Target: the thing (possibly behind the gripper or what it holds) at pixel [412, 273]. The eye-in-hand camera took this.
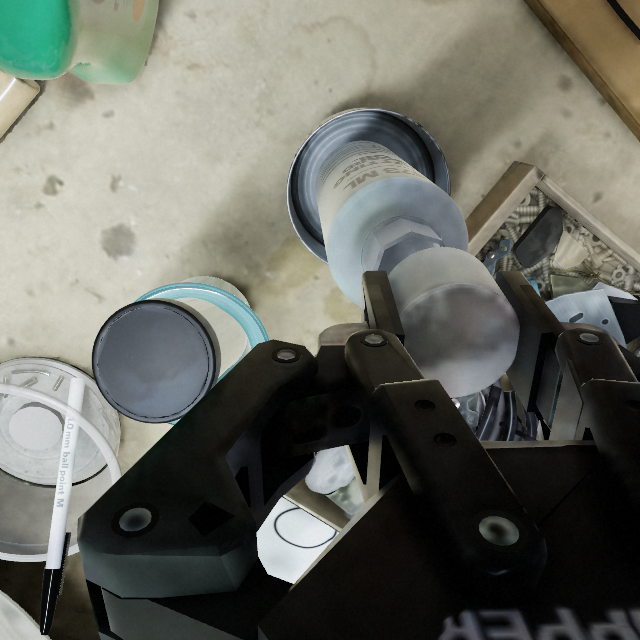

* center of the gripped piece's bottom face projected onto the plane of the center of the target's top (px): (421, 275)
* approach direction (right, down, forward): [-0.04, -0.36, 0.93]
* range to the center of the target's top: 19.8 cm
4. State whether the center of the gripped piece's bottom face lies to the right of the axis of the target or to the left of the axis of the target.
right
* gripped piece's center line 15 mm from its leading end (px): (447, 324)
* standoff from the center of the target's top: 23.1 mm
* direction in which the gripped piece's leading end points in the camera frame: [-0.01, -0.45, 0.89]
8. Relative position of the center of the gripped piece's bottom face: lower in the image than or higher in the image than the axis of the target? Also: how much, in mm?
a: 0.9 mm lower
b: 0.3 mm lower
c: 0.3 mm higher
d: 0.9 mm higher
a
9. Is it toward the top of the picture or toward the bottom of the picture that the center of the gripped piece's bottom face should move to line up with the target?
up
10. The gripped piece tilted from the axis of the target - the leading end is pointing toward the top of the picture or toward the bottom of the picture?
up
